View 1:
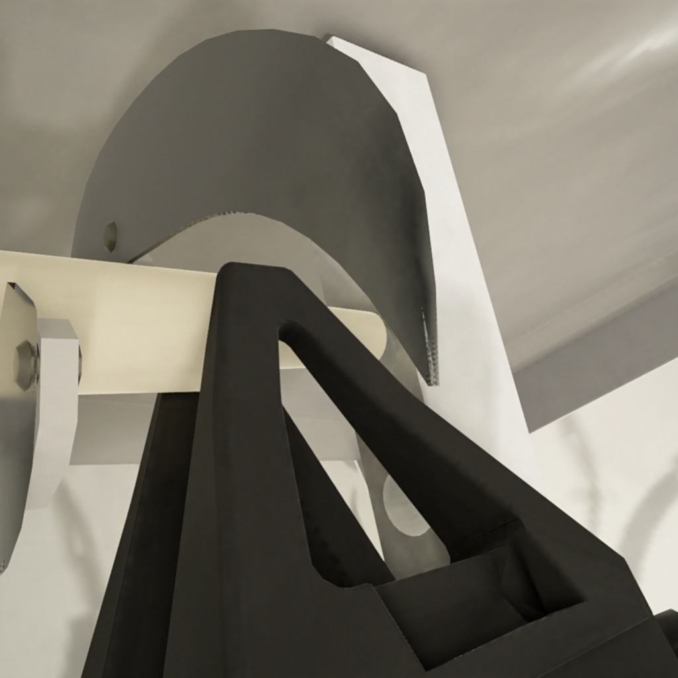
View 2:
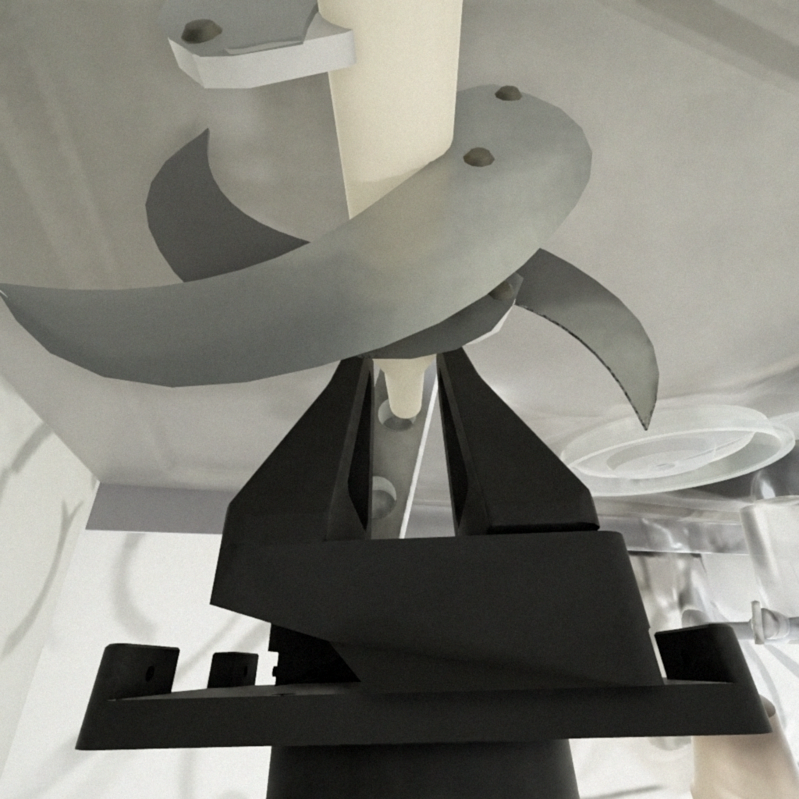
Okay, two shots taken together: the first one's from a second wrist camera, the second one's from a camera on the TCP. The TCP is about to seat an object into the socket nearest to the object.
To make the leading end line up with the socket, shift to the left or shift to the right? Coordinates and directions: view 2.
left

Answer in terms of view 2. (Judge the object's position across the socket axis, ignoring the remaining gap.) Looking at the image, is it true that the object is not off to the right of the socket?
No

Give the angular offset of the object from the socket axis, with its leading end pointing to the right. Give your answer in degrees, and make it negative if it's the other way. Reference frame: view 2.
1

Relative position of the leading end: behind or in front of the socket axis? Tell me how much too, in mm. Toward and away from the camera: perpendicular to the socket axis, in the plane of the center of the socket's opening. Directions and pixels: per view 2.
behind, 2.2 mm

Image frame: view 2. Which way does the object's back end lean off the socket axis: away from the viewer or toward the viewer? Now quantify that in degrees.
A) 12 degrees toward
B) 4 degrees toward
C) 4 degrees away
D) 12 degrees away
C
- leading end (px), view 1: (368, 338)
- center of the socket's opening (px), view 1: (372, 353)
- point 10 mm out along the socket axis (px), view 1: (340, 355)
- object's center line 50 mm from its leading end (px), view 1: (156, 330)
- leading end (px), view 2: (405, 405)
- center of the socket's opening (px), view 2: (397, 413)
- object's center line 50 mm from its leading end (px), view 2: (402, 315)
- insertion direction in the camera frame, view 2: [0.01, 0.47, 0.88]
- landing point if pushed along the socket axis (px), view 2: (405, 408)
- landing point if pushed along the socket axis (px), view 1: (377, 338)
